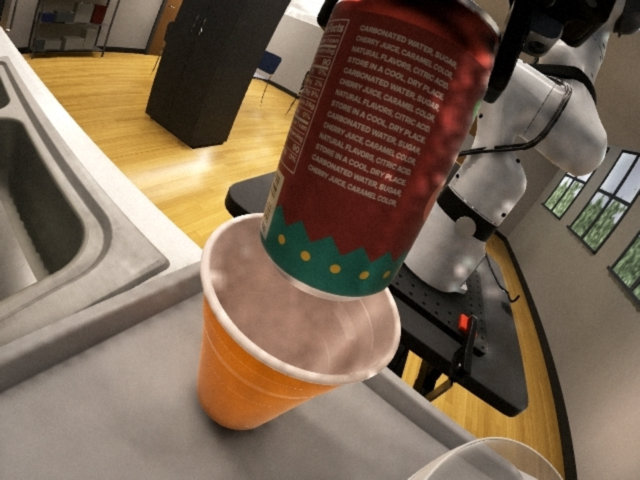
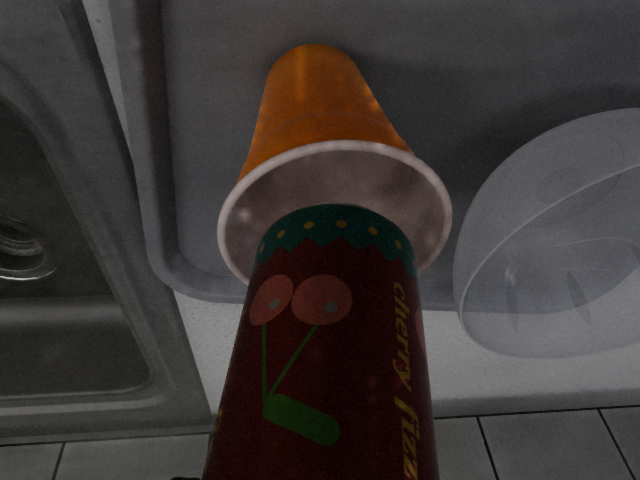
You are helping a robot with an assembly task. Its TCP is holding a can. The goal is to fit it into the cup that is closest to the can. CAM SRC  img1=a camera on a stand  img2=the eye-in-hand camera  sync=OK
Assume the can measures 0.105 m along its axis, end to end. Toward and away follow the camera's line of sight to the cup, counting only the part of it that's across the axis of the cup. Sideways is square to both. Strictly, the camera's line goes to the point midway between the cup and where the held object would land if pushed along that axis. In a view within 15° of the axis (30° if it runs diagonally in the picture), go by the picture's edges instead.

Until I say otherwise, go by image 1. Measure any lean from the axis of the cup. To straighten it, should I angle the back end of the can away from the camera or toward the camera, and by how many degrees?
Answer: Toward the camera, 2 degrees
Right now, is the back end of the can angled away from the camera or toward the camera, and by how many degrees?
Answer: Away from the camera, 2 degrees
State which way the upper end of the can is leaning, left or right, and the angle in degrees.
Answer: Left, 9 degrees
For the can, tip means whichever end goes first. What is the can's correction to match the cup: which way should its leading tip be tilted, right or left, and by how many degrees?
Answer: Left, 9 degrees
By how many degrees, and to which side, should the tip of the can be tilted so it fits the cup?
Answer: 9° to the left
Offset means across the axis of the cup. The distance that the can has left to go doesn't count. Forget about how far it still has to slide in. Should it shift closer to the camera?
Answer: Yes
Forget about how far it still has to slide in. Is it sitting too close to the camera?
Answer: No
